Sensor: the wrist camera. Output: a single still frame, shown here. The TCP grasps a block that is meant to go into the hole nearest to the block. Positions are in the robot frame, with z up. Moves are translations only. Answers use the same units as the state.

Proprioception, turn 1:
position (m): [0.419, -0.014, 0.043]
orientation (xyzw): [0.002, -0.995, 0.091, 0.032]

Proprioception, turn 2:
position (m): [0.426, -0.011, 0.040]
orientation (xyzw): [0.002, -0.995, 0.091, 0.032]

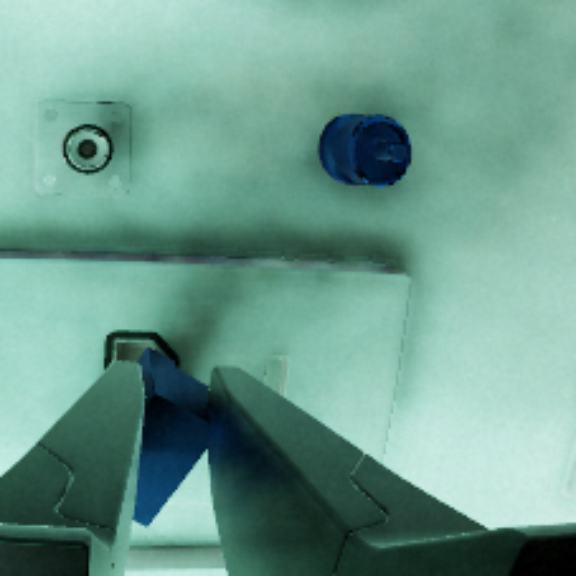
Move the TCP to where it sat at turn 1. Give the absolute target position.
[0.419, -0.014, 0.043]

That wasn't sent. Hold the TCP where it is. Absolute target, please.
[0.426, -0.011, 0.040]

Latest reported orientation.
[0.002, -0.995, 0.091, 0.032]
